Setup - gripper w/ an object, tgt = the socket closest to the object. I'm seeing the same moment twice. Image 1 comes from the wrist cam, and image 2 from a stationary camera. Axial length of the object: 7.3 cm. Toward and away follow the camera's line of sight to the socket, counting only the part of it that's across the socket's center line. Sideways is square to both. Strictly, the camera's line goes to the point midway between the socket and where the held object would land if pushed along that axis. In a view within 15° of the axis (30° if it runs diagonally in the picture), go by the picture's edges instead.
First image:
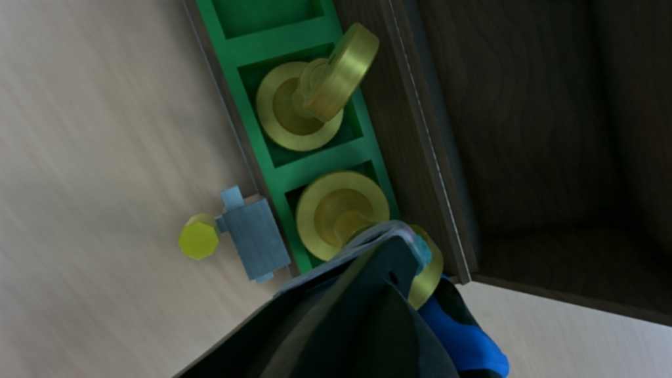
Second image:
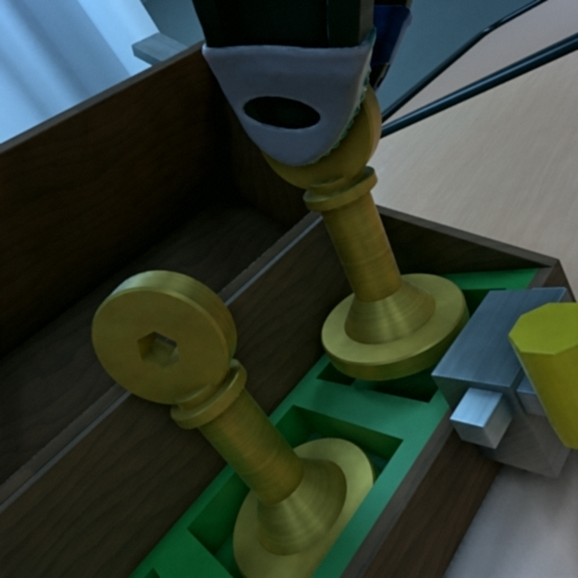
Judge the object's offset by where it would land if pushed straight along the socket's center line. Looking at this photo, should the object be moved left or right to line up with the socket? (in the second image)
It should be moved right.
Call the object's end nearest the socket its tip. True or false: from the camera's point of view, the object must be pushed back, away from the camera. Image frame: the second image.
True
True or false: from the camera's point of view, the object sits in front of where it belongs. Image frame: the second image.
True
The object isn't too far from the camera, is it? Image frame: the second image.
No, it isn't.
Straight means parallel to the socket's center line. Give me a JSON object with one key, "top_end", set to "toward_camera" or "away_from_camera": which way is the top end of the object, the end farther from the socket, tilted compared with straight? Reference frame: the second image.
{"top_end": "toward_camera"}
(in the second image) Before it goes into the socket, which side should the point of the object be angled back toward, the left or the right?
It should be angled back toward the right.
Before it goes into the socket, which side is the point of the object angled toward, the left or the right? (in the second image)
It's angled toward the left.
